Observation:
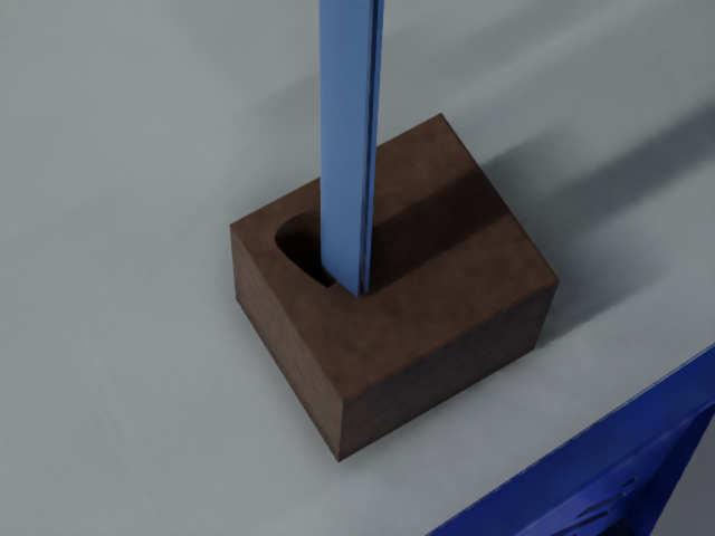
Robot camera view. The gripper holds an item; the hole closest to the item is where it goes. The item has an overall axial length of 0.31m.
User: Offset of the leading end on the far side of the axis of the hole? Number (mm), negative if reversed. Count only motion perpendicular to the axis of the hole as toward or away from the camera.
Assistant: -5.5
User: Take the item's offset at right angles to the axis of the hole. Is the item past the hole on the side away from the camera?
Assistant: No
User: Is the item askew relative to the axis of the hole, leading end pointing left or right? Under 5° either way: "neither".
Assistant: neither
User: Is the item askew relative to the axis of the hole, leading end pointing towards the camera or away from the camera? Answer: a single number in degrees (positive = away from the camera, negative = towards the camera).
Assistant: -0.6
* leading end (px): (347, 270)
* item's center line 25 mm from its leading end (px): (348, 218)
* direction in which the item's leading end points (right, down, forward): [-0.02, 0.41, 0.91]
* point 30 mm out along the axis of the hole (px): (315, 187)
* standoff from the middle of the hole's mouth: 2.6 mm
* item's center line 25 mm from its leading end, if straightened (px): (350, 219)
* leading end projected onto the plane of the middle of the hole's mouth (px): (346, 275)
